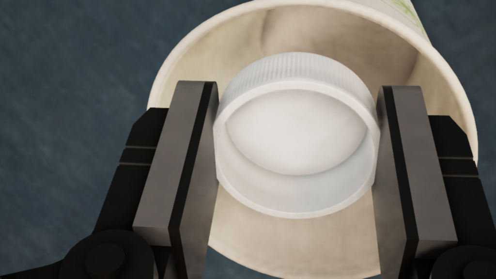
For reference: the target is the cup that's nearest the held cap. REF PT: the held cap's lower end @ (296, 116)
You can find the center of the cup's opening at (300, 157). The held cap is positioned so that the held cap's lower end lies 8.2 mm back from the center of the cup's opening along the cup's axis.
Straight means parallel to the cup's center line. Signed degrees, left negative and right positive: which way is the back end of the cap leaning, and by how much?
+11°
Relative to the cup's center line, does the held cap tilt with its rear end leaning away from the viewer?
yes
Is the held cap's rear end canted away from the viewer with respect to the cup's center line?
yes
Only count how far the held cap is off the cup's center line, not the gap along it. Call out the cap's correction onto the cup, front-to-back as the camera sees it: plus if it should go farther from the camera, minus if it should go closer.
+13.9 mm
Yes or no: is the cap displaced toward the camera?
Yes
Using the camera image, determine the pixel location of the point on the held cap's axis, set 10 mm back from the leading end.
(295, 146)
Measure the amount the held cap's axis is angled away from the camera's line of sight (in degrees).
35°
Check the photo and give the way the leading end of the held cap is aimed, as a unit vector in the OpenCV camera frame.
[0.09, -0.60, 0.80]
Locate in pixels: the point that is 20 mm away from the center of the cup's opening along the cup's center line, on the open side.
(283, 207)
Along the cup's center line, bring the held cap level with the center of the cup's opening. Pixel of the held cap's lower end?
(302, 99)
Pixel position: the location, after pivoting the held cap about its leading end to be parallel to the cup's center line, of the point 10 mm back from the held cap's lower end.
(287, 138)
